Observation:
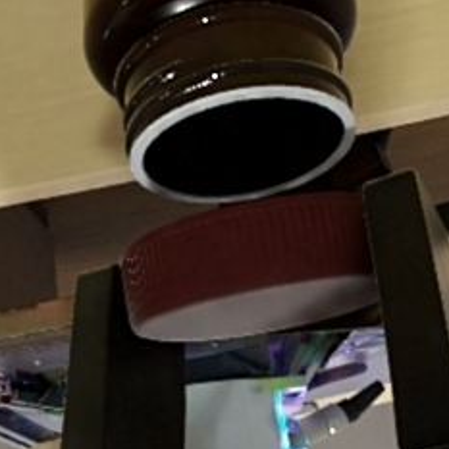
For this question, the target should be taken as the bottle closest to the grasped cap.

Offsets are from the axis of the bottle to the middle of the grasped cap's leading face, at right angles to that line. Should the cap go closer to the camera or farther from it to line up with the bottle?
Closer

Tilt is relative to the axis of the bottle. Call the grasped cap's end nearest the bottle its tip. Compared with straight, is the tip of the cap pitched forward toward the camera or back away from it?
The tip is pitched forward toward the camera.

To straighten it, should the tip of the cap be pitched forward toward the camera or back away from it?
The tip should be pitched back away from the camera.
